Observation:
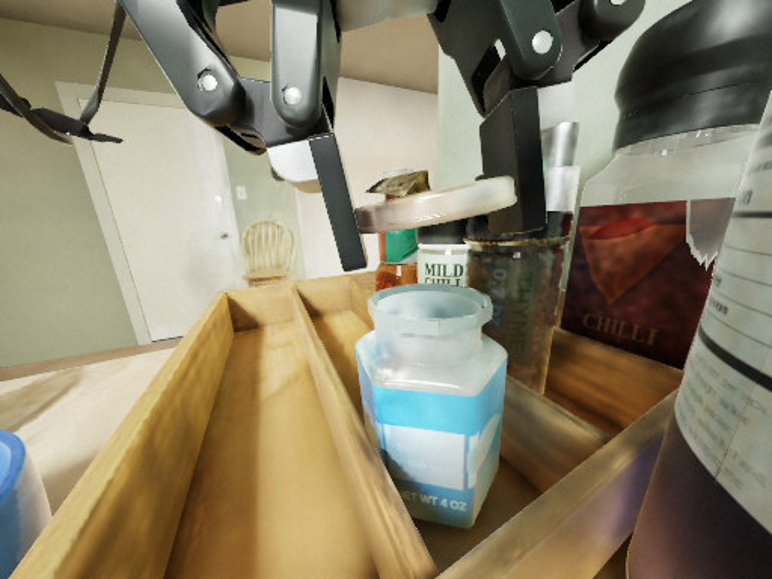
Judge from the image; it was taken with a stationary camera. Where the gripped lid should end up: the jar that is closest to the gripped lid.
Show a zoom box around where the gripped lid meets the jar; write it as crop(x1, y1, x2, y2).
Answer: crop(280, 110, 550, 380)
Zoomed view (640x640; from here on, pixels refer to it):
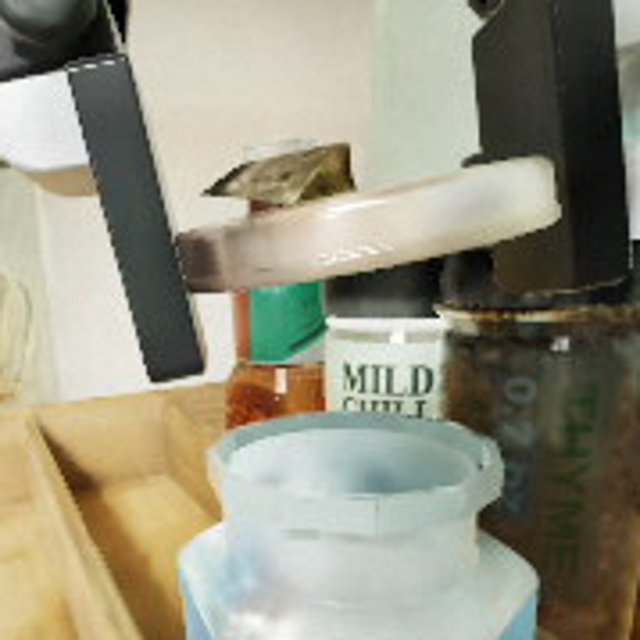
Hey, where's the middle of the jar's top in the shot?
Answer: (349, 445)
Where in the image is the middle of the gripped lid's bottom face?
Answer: (352, 254)
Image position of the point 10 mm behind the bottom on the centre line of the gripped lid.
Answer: (342, 177)
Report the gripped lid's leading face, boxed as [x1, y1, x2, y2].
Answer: [173, 216, 559, 296]
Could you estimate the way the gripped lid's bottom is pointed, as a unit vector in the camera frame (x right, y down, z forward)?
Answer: [0.20, 0.93, 0.31]
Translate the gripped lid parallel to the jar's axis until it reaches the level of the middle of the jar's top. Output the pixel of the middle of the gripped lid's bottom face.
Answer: (352, 445)
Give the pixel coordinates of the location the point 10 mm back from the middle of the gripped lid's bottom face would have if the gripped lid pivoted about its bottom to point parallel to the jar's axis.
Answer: (353, 176)
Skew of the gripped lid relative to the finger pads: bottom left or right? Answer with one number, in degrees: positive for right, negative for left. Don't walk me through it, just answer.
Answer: -1
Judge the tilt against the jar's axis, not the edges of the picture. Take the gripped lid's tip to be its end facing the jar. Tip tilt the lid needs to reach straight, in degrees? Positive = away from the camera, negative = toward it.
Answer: -4°
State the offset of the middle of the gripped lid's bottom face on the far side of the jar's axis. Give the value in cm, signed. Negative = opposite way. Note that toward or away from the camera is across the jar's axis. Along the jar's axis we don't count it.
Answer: 0.00
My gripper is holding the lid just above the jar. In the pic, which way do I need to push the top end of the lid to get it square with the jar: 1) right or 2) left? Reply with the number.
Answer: 1
